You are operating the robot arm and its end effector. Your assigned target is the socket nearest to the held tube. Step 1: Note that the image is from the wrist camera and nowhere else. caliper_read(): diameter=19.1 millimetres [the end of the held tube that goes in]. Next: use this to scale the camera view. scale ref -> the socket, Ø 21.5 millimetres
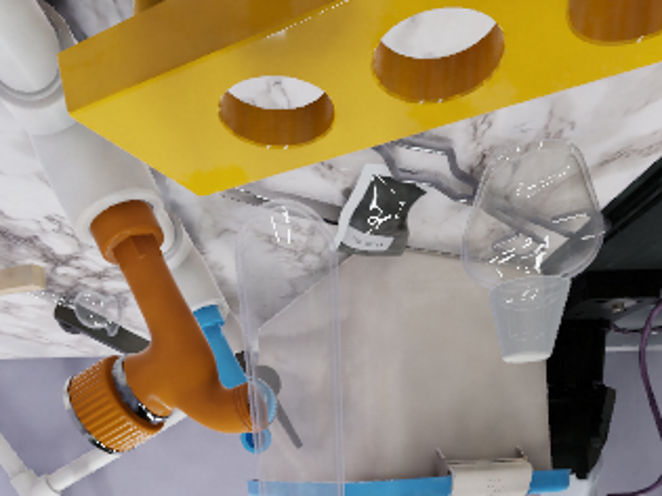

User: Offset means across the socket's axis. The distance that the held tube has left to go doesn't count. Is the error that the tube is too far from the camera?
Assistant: No

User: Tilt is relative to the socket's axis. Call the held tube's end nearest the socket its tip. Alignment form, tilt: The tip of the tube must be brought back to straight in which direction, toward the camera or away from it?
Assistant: The tip must be brought back 15° away from the camera.
